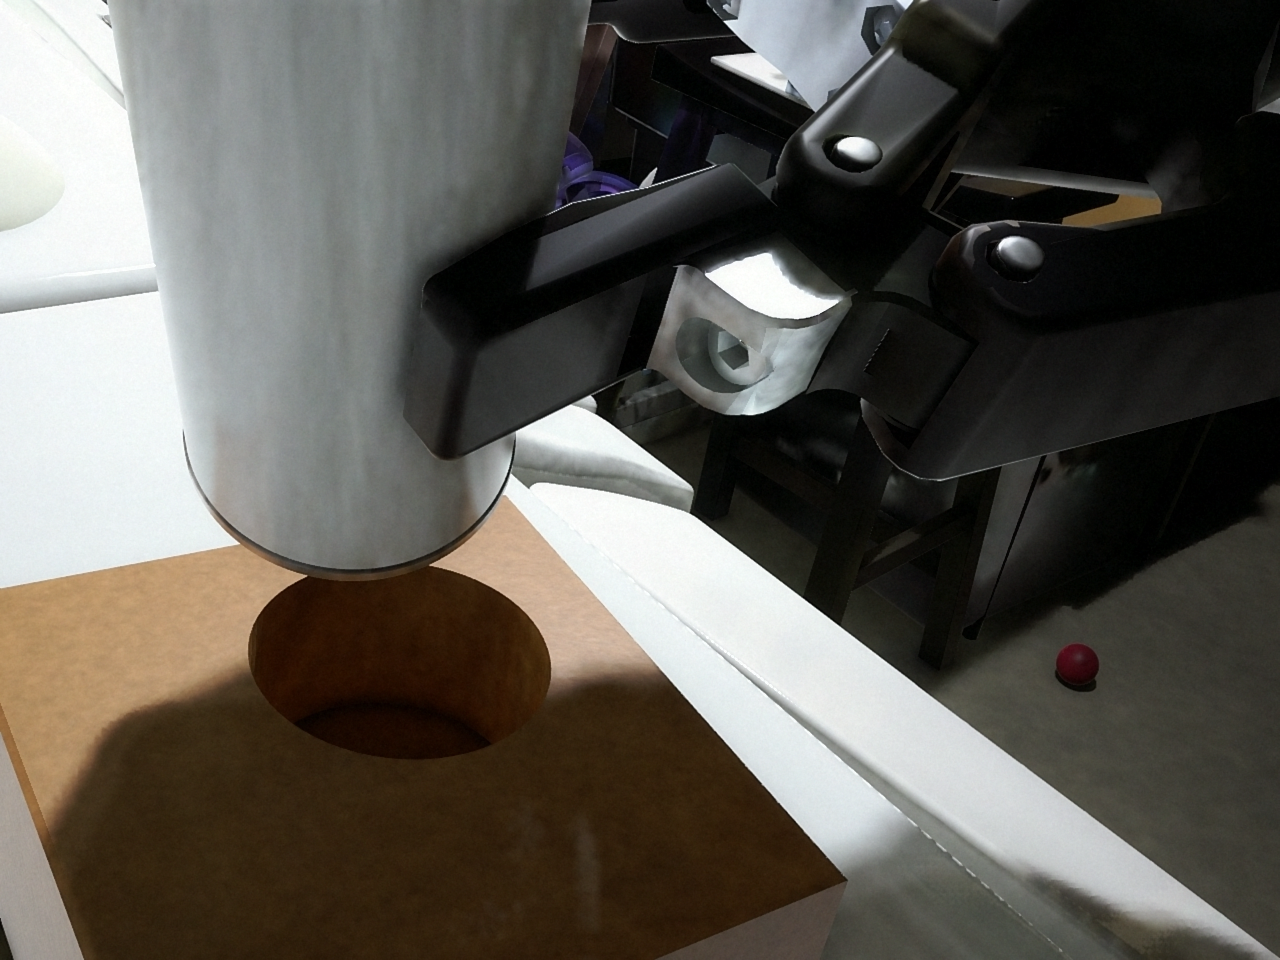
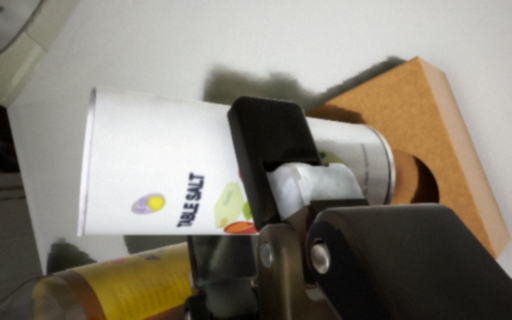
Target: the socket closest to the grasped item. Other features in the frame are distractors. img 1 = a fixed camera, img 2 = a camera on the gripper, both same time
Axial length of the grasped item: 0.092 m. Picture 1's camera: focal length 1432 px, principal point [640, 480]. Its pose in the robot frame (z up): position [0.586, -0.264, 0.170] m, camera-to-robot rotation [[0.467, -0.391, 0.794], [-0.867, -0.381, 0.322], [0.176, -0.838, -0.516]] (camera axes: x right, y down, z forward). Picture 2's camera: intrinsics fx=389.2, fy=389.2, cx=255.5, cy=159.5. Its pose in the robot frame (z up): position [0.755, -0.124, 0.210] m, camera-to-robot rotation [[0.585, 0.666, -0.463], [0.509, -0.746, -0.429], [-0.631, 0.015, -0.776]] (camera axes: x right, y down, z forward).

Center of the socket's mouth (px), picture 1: [402, 651]
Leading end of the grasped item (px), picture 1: [352, 435]
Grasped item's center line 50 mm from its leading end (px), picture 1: [346, 156]
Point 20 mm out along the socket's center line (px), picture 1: [416, 534]
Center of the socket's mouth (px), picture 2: [387, 196]
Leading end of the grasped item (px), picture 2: [354, 179]
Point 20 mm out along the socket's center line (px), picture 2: [368, 200]
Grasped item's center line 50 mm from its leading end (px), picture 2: [227, 168]
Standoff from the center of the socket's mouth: 34.7 mm
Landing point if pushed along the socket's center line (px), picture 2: [388, 175]
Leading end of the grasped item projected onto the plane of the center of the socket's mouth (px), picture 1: [334, 649]
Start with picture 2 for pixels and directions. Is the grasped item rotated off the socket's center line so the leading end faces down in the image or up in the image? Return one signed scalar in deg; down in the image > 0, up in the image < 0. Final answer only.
11
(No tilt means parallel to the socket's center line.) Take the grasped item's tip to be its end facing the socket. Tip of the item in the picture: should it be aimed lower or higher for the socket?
higher
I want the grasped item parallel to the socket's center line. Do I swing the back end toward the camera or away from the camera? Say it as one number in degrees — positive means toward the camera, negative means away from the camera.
25
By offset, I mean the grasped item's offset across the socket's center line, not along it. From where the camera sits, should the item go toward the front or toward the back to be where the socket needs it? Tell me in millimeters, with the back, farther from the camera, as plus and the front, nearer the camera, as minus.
+2.7 mm
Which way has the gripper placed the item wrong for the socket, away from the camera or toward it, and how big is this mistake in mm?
Toward the camera, 2.7 mm.
